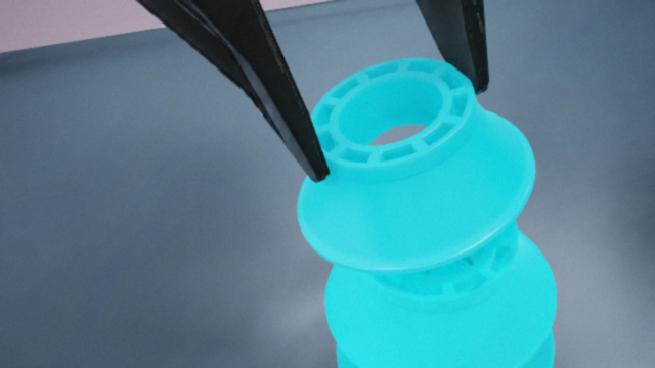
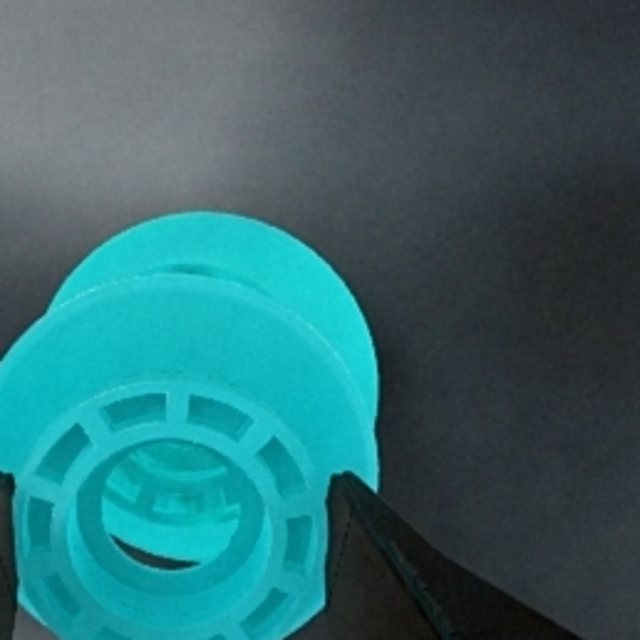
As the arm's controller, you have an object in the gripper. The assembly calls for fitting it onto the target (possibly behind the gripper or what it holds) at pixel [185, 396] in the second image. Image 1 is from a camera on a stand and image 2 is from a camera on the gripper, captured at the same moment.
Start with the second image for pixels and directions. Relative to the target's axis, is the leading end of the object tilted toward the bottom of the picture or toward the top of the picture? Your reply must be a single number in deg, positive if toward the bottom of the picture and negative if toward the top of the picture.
-10

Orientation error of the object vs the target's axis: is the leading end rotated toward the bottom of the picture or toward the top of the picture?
Up

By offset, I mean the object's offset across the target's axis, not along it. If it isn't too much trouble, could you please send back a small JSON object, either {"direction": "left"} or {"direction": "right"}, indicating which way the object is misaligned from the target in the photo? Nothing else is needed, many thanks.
{"direction": "left"}

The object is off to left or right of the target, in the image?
Left

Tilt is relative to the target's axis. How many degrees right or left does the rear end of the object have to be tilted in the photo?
6° left.

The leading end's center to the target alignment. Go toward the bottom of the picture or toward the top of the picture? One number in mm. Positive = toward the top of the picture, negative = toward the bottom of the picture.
12

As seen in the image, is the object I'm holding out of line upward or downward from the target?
downward
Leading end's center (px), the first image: (414, 185)
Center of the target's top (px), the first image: (435, 235)
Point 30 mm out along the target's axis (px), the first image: (430, 152)
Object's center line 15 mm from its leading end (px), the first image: (399, 141)
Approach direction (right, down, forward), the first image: [0.11, 0.68, 0.72]
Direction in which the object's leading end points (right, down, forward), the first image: [0.29, 0.73, 0.62]
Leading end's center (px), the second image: (172, 479)
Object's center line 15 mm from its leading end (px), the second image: (170, 511)
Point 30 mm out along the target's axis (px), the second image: (158, 409)
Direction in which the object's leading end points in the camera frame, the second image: [0.02, -0.31, 0.95]
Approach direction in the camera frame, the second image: [0.13, -0.14, 0.98]
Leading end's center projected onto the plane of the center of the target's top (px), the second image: (178, 473)
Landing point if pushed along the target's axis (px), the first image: (415, 203)

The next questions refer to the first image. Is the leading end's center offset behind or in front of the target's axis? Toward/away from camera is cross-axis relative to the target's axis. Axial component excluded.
Behind
